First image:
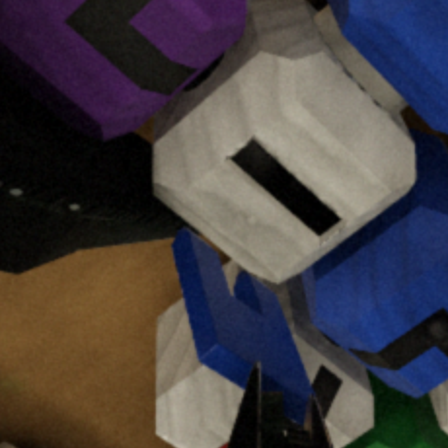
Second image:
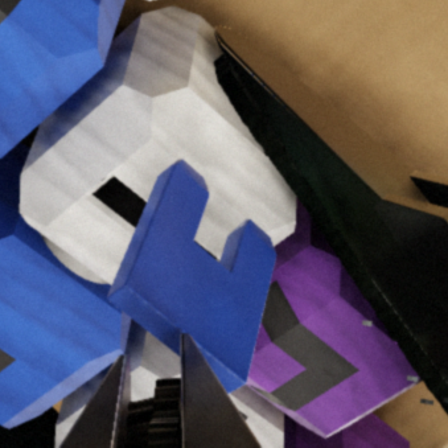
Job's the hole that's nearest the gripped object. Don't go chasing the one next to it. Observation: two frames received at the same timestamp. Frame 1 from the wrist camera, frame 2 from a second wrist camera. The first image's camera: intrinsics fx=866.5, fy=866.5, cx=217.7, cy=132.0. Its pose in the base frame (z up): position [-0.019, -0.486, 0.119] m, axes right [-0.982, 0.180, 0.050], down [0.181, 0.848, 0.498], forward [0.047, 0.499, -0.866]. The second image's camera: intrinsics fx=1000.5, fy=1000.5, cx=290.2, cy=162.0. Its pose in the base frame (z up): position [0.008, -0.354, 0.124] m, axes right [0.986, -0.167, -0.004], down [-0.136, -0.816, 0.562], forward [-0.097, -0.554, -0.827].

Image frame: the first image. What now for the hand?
Tilt the gripped object's tail end 8° to the left, pivoting on its leading end. Shift the gripped object 9.4 mm to the right and 5.9 mm nearer to the camera. Then slide it straight in.
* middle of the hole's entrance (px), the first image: (287, 191)
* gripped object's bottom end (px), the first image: (220, 257)
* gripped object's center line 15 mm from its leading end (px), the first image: (246, 339)
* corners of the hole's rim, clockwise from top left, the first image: (230, 160), (253, 141), (342, 221), (319, 239)
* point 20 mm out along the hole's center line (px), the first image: (310, 298)
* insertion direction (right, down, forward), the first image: [-0.05, -0.50, 0.87]
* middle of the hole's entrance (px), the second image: (155, 229)
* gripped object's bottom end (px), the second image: (223, 200)
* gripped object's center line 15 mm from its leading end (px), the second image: (194, 290)
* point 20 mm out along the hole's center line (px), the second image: (133, 349)
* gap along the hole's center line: 3.6 mm
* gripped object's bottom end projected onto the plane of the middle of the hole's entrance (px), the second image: (225, 181)
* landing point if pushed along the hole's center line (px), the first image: (219, 240)
